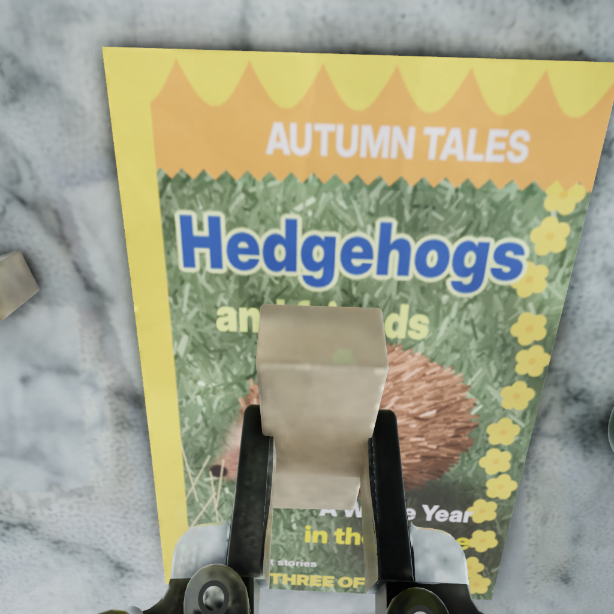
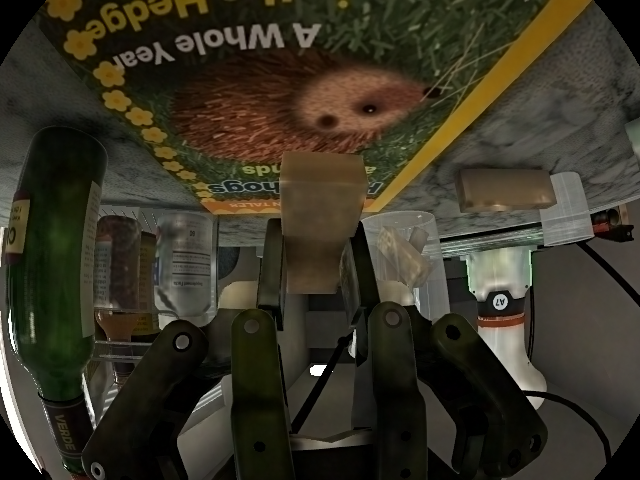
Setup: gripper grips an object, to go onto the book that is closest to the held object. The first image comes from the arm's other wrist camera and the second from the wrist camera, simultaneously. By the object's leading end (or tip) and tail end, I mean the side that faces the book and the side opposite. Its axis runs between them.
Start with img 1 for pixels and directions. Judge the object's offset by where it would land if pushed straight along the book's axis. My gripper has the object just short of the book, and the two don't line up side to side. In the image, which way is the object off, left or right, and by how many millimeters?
Left, 6.5 mm
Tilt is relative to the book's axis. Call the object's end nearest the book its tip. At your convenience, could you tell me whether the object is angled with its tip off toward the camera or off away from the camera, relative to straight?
Toward
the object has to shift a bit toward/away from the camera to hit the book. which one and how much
away, 14.0 mm
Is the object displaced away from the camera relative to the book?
No
